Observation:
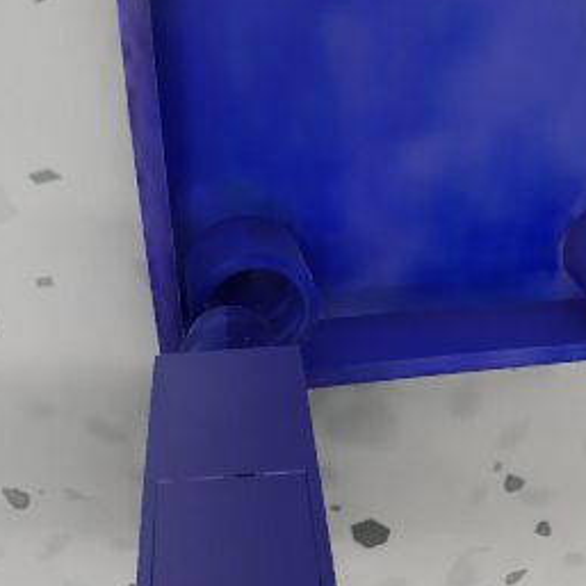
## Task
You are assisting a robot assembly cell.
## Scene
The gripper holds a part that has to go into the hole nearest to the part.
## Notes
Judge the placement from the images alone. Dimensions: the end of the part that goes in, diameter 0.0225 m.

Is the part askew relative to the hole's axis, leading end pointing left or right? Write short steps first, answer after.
Leading end at (230, 340)
50 mm back along its center line: (235, 486)
If it were straight, that would be at (256, 476)
The difference has a component of 23.1 px left
At about 5.21 px/mm, that's 23.1 / 5.21 = 4.4 mm
Its back end leans asin(4.4 / 50) = 5° that way, so its leading end points right
Final answer: Right

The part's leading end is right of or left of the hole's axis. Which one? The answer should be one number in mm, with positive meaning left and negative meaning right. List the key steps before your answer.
Leading end at (230, 340), hole at (255, 313)
Gap along the axis ≈ 7.6 mm
Pushed straight in, it lands at (227, 324)
Its miss has a component of 30.1 px left
Scale that way ≈ 4.02 px/mm
Offset = 30.1 / 4.02 = 7.5 mm
Final answer: +7.5

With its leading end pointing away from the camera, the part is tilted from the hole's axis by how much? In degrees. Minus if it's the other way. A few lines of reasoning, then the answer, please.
If it were straight, the part would be seen about 32° from end-on
It's seen about 34° from end-on
Its back end leans 34 - 32 = 2° away from the camera, so its leading end points toward the camera
Final answer: -2

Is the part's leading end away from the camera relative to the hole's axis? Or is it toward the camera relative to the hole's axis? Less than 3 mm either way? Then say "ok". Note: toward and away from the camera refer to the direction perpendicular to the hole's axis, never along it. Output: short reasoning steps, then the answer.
Leading end at (230, 340), hole at (255, 313)
Gap along the axis ≈ 7.6 mm
Pushed straight in, it lands at (227, 324)
Its miss has a component of 4.9 px away from the camera
Scale that way ≈ 3.45 px/mm
Offset = 4.9 / 3.45 = 1.4 mm
Final answer: ok

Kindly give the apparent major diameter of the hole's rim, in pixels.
101

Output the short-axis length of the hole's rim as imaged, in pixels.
86

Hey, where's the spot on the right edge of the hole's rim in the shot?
(304, 302)

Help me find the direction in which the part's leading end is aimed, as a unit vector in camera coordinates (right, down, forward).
[-0.07, -0.68, 0.73]

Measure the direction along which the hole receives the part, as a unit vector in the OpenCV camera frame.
[-0.15, -0.64, 0.75]

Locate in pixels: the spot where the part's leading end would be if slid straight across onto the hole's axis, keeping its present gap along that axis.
(259, 328)
